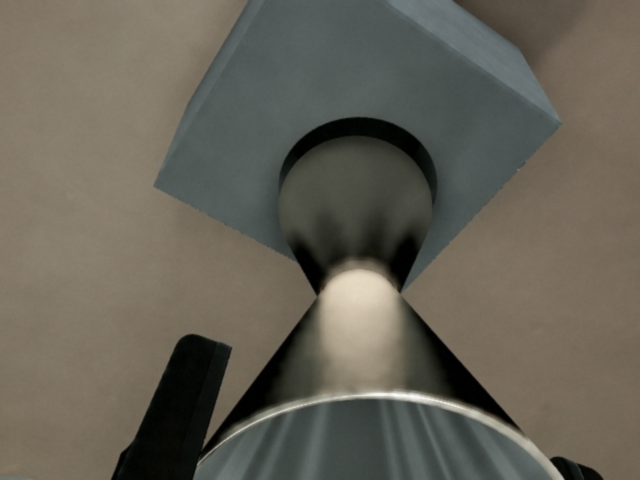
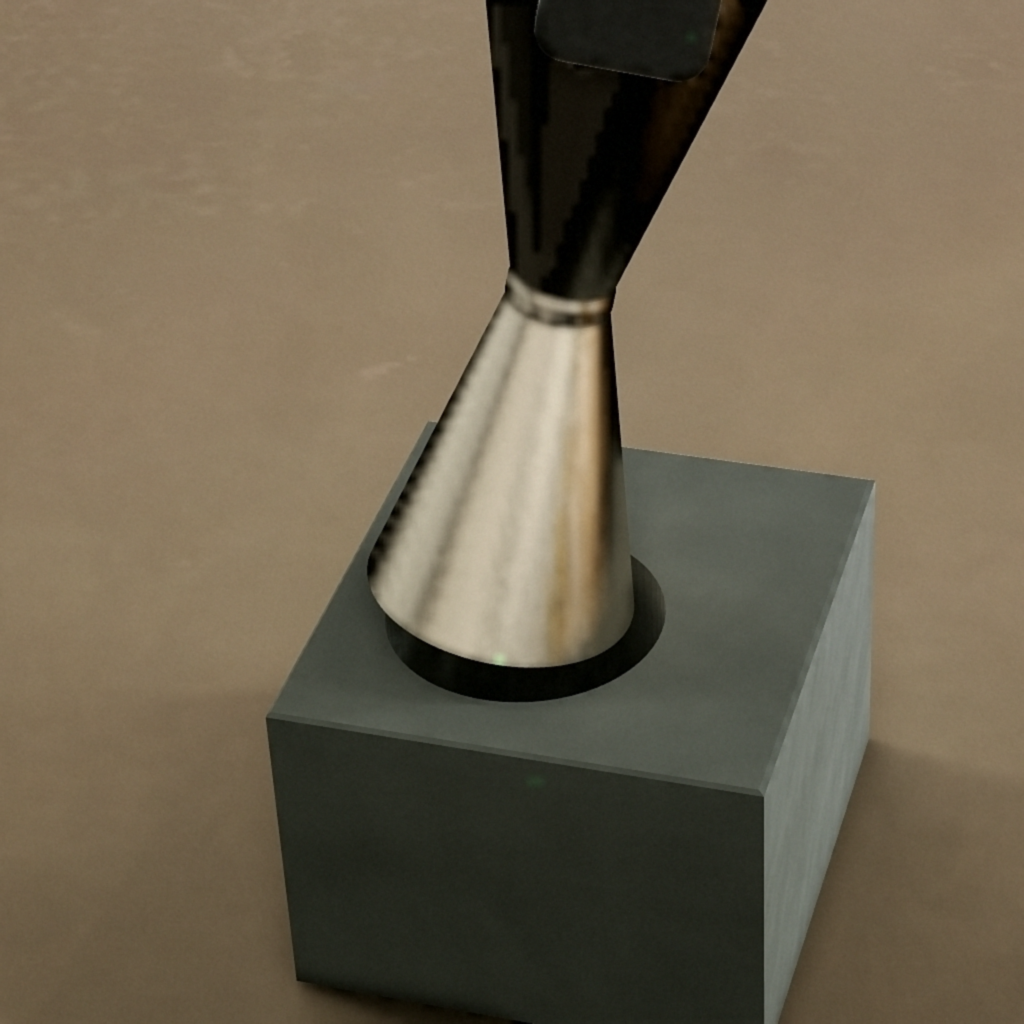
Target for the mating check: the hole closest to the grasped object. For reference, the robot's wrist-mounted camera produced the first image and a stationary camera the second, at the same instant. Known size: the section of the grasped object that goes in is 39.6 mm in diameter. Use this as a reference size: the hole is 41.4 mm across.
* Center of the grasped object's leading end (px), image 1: (354, 210)
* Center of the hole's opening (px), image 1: (357, 189)
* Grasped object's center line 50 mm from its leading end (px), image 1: (358, 298)
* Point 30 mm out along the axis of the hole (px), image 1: (360, 258)
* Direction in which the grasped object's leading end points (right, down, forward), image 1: [0.03, -0.38, 0.92]
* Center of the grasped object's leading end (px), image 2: (500, 589)
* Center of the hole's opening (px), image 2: (525, 612)
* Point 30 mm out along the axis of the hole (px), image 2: (515, 446)
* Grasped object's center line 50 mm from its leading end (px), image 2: (559, 292)
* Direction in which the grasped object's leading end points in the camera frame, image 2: [-0.17, 0.84, 0.52]
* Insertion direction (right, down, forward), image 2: [0.05, 0.81, 0.59]
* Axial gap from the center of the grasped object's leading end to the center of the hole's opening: 5 mm
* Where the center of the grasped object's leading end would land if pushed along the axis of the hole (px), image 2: (501, 614)
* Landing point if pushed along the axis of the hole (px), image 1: (354, 200)
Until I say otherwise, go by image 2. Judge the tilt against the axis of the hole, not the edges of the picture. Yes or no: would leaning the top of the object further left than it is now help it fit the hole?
yes
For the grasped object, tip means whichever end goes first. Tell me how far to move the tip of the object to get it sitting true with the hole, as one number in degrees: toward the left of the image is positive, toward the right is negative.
-12°
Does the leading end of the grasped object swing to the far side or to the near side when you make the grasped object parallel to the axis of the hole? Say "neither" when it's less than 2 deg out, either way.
Far side
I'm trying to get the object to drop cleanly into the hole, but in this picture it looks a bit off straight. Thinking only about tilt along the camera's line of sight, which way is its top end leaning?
Away from the camera
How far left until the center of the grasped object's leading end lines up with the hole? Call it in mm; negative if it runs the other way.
-3
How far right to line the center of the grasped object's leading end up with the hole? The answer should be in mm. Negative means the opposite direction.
3
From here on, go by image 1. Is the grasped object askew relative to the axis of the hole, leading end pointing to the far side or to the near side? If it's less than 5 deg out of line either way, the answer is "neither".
Far side
